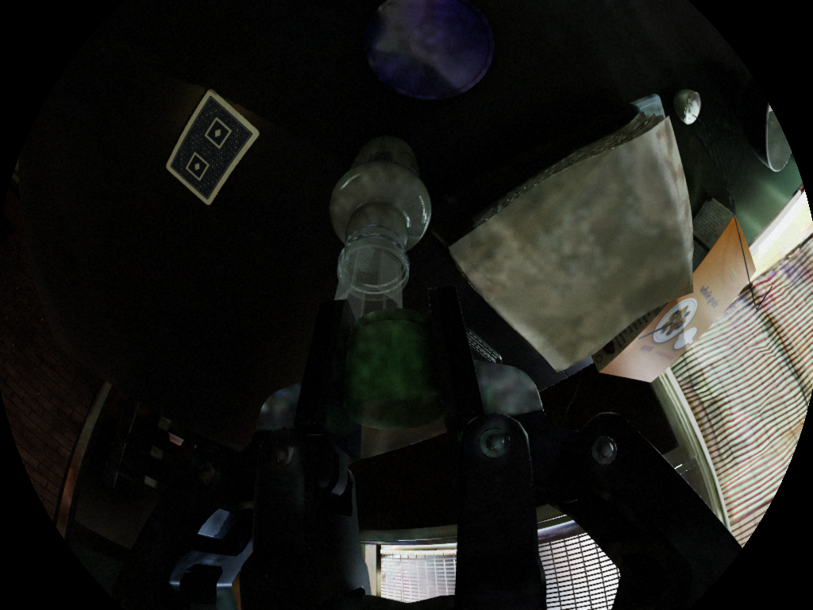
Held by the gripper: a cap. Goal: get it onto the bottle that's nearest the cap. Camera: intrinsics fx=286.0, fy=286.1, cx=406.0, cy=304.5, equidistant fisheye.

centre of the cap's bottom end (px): (394, 337)
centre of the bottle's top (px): (368, 312)
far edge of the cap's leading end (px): (391, 361)
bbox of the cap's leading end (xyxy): [349, 307, 438, 361]
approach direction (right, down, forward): [-0.03, -0.69, 0.73]
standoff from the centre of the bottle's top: 6.2 mm
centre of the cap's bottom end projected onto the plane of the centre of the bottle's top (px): (394, 321)
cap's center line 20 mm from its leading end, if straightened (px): (394, 402)
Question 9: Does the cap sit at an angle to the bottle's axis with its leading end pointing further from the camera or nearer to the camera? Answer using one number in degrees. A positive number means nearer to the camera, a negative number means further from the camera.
3
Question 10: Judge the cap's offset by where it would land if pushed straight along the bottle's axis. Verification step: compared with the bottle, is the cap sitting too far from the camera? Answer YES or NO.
YES
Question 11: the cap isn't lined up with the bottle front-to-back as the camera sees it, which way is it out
back, away from the camera
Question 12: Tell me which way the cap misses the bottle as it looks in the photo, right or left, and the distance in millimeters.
Right, 7.5 millimeters
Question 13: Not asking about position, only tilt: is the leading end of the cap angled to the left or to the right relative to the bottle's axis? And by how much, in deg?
left, 1 degree
